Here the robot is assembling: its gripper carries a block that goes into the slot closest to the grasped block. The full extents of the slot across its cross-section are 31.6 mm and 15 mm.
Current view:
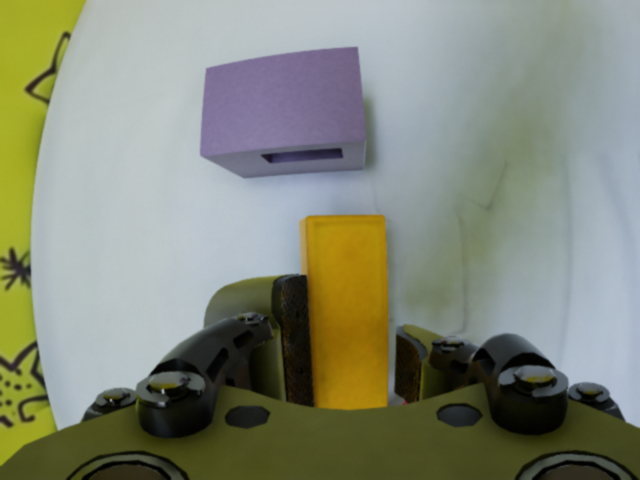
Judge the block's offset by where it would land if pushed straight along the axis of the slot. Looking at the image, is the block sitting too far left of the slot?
No

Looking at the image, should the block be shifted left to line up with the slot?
Yes

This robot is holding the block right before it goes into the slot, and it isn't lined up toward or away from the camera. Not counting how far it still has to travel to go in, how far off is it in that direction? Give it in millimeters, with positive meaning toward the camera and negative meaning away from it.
+10.6 mm

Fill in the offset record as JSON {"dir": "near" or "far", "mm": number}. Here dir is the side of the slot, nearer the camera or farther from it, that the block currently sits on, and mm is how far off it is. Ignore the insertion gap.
{"dir": "near", "mm": 10.6}
